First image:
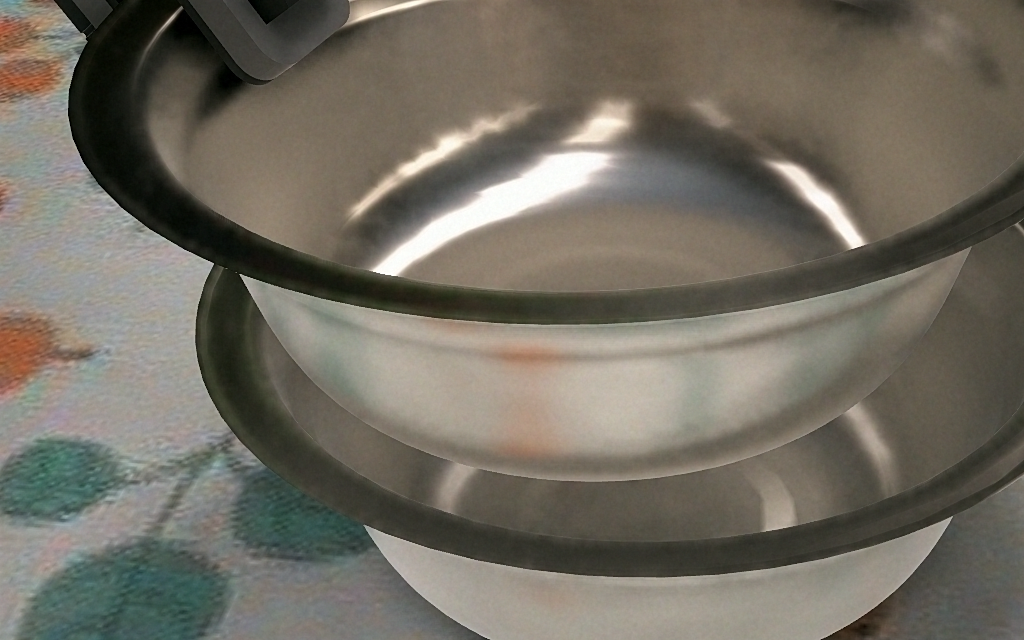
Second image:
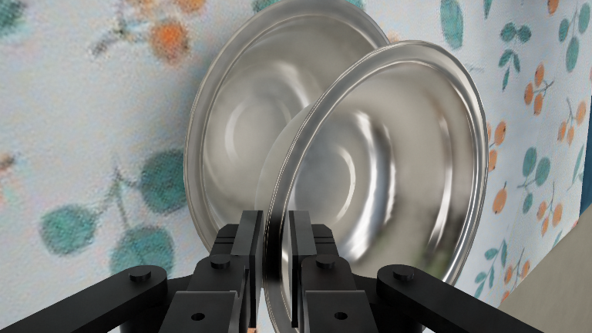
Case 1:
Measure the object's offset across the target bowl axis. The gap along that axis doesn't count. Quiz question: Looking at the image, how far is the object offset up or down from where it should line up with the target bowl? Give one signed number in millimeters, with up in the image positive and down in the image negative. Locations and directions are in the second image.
-16.5 mm

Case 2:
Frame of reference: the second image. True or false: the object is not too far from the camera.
False

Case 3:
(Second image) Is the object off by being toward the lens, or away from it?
Away from the lens, 7.3 mm.

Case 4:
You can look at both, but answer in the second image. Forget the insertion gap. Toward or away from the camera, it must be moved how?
Toward the camera
